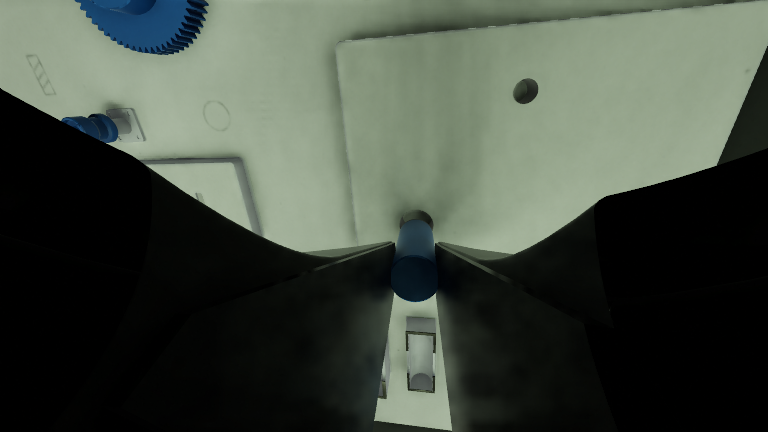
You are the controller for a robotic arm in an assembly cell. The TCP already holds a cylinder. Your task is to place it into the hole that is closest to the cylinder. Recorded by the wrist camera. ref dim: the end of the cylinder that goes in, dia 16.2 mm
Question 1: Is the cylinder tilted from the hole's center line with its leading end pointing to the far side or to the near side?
far side

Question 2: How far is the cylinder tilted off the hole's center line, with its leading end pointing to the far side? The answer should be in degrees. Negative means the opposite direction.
11.7

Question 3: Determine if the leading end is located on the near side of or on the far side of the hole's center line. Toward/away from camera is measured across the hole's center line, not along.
far side

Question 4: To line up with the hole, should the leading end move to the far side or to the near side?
near side
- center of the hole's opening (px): (416, 225)
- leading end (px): (415, 234)
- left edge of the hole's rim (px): (399, 223)
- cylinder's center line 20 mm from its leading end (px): (415, 248)
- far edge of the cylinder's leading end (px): (414, 250)
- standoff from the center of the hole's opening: 6 mm
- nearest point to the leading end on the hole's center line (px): (415, 231)
